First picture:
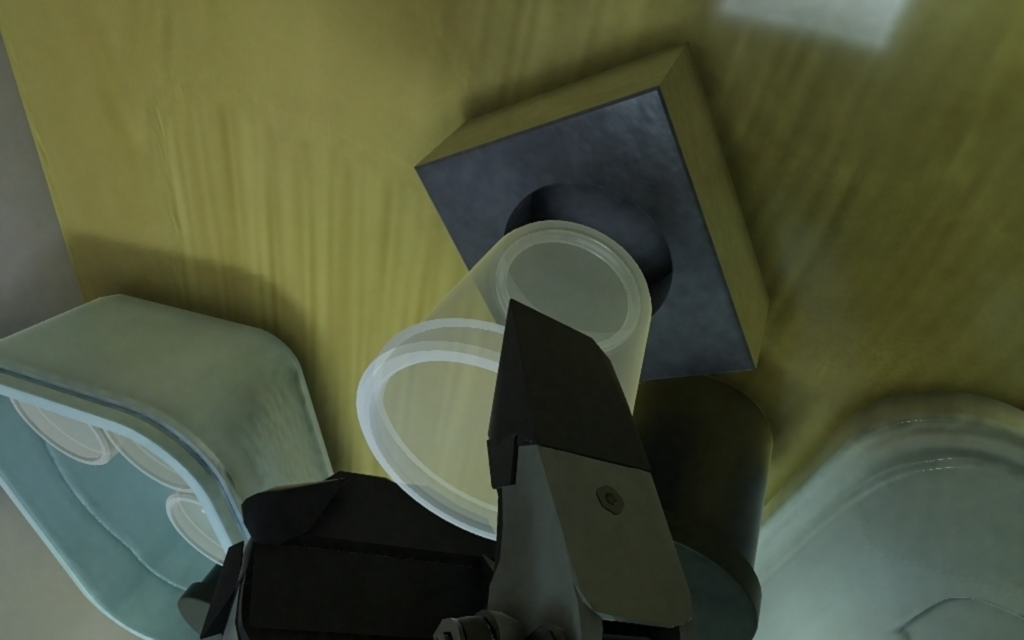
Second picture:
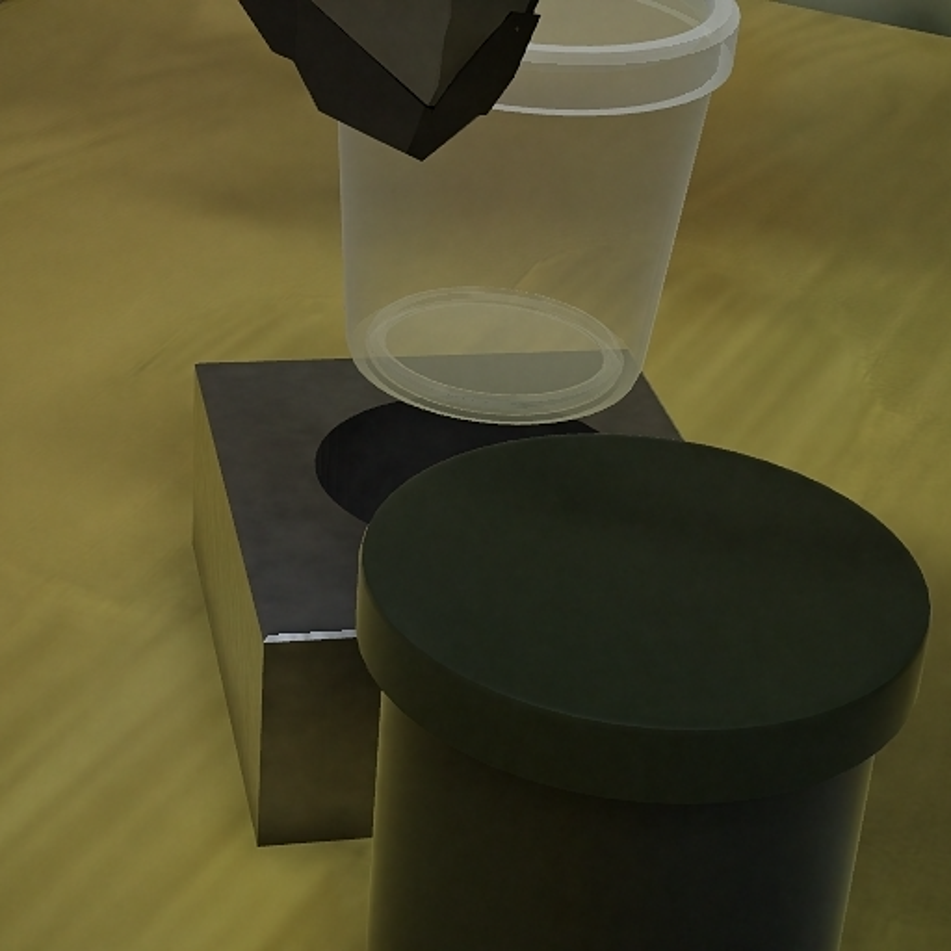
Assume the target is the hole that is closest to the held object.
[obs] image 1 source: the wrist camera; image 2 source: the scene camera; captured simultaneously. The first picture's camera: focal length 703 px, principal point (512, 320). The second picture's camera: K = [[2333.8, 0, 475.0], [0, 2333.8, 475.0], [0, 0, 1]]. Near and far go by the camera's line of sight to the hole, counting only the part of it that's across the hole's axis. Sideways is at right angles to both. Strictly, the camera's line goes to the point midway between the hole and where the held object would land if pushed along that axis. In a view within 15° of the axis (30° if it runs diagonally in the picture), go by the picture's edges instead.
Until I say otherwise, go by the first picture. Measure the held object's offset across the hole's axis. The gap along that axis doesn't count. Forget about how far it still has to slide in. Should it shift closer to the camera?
No

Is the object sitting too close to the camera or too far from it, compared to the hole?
Too close

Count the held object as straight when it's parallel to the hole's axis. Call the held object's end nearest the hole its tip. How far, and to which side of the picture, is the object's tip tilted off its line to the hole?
2° to the left
